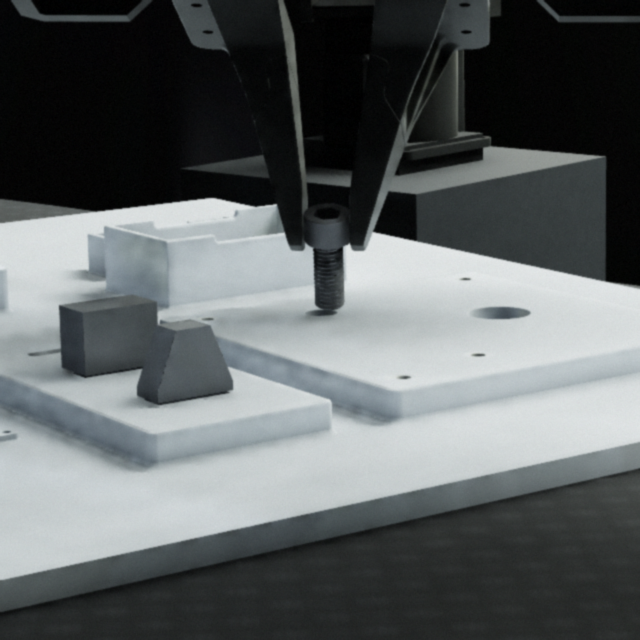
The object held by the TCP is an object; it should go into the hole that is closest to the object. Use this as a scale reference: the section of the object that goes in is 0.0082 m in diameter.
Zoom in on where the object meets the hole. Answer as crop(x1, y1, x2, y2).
crop(250, 160, 420, 330)
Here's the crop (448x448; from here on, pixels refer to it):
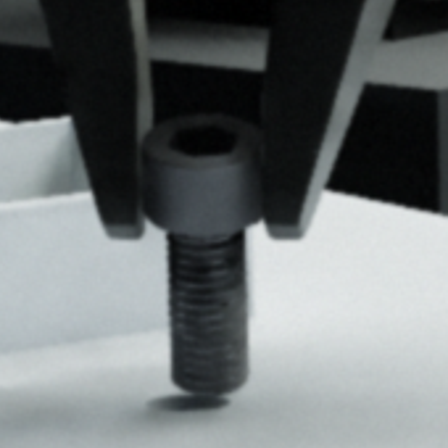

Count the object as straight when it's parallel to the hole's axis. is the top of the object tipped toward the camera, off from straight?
yes

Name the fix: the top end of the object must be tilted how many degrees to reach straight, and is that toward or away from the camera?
18 degrees away from the camera

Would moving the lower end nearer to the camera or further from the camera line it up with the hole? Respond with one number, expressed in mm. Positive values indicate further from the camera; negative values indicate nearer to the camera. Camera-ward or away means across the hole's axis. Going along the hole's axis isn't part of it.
3
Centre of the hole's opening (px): (186, 402)
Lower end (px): (210, 378)
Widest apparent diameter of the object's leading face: 78 px
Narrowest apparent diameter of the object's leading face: 38 px
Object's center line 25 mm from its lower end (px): (203, 166)
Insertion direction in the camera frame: [0.02, 0.98, 0.20]
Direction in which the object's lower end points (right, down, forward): [0.03, 0.87, 0.49]
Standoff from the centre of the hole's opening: 3 mm
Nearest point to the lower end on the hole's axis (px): (186, 374)
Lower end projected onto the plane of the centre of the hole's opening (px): (210, 406)
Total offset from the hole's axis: 4 mm
